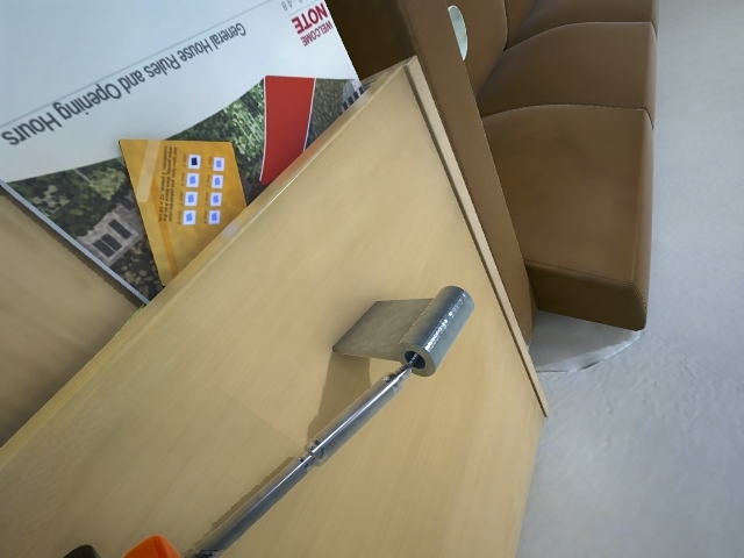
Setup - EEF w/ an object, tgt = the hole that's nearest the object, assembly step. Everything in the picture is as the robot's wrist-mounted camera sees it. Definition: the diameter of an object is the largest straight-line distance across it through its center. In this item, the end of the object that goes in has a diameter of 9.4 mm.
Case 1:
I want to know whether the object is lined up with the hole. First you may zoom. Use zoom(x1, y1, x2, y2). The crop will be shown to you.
zoom(330, 300, 450, 420)
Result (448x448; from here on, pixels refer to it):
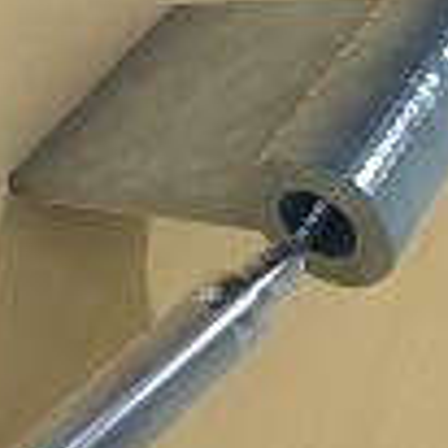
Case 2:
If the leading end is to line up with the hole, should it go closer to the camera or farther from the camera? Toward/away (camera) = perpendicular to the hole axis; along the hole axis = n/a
Farther
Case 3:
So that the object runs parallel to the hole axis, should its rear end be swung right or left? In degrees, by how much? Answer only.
Right, 10°
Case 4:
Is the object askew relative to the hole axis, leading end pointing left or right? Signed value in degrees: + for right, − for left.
10
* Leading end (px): (305, 243)
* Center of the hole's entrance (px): (317, 224)
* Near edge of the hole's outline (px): (332, 203)
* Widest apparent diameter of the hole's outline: 90 px
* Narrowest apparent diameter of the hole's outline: 51 px
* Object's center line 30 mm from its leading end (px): (130, 403)
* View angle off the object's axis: 58°
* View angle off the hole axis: 55°
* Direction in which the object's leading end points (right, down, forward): [0.69, -0.44, 0.57]
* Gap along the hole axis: 4.9 mm
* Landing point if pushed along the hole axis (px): (324, 215)
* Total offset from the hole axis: 2.4 mm
